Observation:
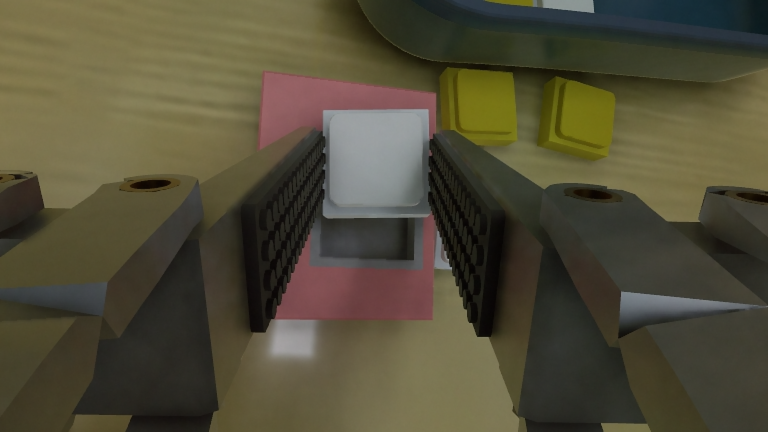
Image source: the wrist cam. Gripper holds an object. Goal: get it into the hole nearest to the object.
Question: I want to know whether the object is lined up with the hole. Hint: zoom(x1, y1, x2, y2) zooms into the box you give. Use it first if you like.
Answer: zoom(210, 60, 490, 340)
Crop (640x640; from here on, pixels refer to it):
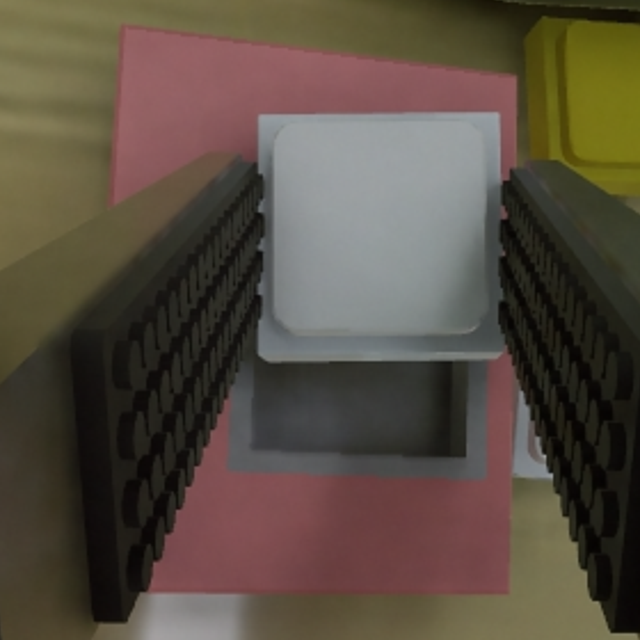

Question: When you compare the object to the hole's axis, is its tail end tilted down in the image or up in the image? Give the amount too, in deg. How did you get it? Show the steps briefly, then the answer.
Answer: Leading end at (380, 247)
10 mm back along its center line: (379, 230)
If it were straight, that would be at (398, 229)
The difference has a component of 1.6 px down in the image
At about 7.71 px/mm, that's 1.6 / 7.71 = 0.2 mm
Its tail end leans asin(0.2 / 10) = 1° that way, so its leading end points up in the image
Answer: Down, 1°

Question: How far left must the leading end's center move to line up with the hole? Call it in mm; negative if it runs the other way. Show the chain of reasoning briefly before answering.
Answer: Leading end at (380, 247), hole at (364, 345)
Gap along the axis ≈ 13.5 mm
Pushed straight in, it lands at (360, 267)
Its miss has a component of 4.4 px left
Scale that way ≈ 6.59 px/mm
Offset = 4.4 / 6.59 = 0.7 mm
Answer: -0.7

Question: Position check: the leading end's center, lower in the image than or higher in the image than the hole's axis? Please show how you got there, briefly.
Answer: Leading end at (380, 247), hole at (364, 345)
Gap along the axis ≈ 13.5 mm
Pushed straight in, it lands at (360, 267)
Its miss has a component of 77.6 px up in the image
Scale that way ≈ 6.64 px/mm
Offset = 77.6 / 6.64 = 11.7 mm
Answer: Higher

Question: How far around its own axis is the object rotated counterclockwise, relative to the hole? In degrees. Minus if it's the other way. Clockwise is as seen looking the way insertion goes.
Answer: 3

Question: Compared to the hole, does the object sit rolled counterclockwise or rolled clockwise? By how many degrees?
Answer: Counterclockwise, 3°

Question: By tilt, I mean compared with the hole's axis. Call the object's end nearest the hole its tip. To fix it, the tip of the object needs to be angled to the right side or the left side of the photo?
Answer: It needs to be angled to the left side.

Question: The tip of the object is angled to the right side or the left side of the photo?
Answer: It is angled to the right side.
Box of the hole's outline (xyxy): [250, 229, 470, 458]
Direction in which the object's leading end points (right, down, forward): [-0.01, 0.10, 0.99]
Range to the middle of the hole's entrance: 15.1 cm
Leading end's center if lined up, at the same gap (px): (385, 332)
